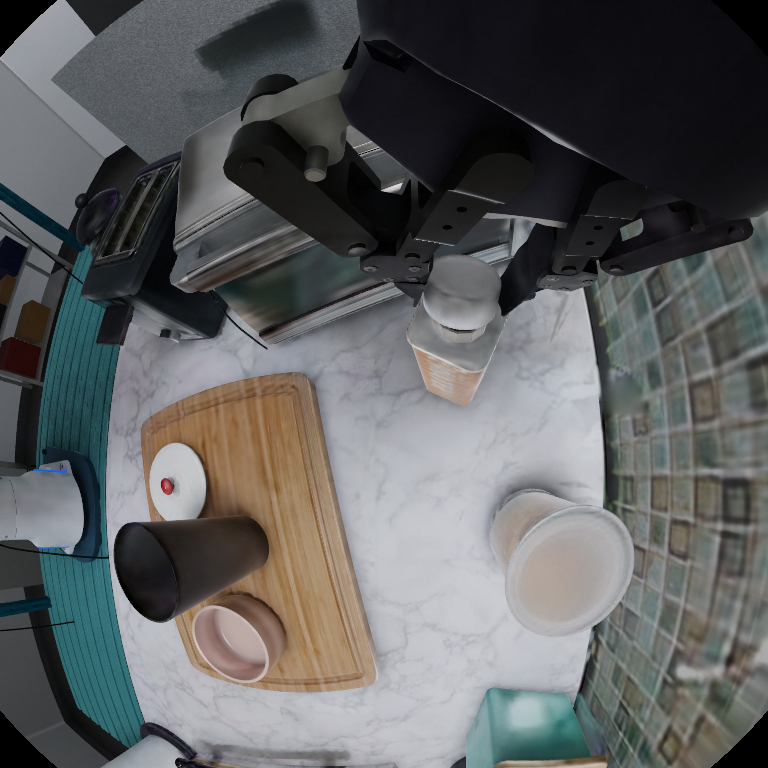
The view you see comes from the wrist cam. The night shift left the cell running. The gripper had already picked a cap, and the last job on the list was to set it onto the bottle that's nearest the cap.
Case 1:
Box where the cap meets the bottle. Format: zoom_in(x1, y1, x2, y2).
zoom_in(380, 220, 530, 370)
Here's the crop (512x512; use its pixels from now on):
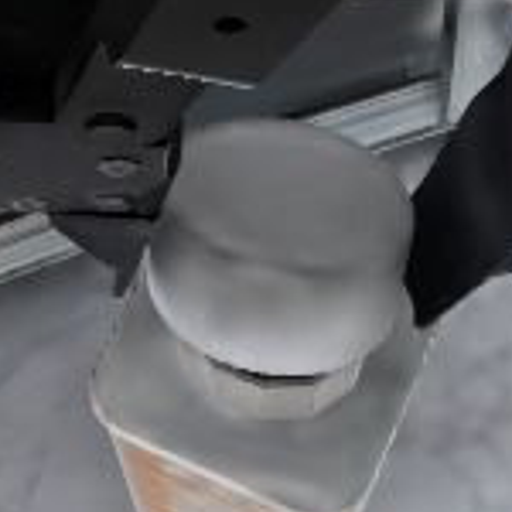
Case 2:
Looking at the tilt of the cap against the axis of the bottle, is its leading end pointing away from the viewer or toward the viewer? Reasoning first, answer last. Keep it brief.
Leading end at (271, 287)
20 mm back along its center line: (287, 193)
If it were straight, that would be at (274, 230)
The difference has a component of 43.3 px away from the viewer
At about 5.64 px/mm, that's 43.3 / 5.64 = 7.7 mm
Its top leans asin(7.7 / 20) = 23° that way, so its leading end points toward the viewer
=> toward
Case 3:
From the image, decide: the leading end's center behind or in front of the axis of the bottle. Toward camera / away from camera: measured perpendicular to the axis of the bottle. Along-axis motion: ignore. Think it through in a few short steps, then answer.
Leading end at (271, 287), bottle at (278, 295)
Gap along the axis ≈ 17.1 mm
Pushed straight on, it lands at (269, 327)
Its miss has a component of 32.6 px toward the viewer
Scale that way ≈ 5.01 px/mm
Offset = 32.6 / 5.01 = 6.5 mm
=> in front
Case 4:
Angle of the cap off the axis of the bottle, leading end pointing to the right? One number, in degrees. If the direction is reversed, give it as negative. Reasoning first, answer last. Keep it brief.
Leading end at (271, 287)
20 mm back along its center line: (287, 193)
If it were straight, that would be at (274, 230)
The difference has a component of 12.1 px to the right
At about 6.51 px/mm, that's 12.1 / 6.51 = 1.9 mm
Its top leans asin(1.9 / 20) = 5° that way, so its leading end points to the left
=> -5
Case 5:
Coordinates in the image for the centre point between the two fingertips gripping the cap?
(271, 254)
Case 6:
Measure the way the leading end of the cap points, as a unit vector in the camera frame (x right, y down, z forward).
[0.03, 0.56, 0.83]
